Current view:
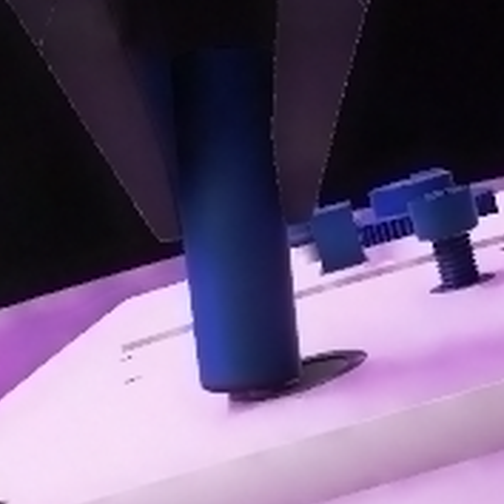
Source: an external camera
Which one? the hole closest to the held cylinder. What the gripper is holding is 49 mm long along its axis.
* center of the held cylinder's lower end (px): (251, 382)
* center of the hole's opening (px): (297, 374)
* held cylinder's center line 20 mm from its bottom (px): (237, 249)
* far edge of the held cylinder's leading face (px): (250, 374)
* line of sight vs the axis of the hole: 77 degrees
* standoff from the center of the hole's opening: 1.7 mm
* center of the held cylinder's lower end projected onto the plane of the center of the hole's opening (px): (255, 393)
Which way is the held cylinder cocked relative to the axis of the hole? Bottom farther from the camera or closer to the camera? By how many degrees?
2 degrees closer
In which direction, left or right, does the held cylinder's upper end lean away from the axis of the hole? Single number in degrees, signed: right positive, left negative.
11
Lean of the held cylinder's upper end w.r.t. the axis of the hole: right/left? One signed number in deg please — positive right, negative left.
11
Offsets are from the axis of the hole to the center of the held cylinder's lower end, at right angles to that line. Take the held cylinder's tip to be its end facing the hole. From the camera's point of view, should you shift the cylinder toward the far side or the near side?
The far side
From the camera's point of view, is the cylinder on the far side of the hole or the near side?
The near side
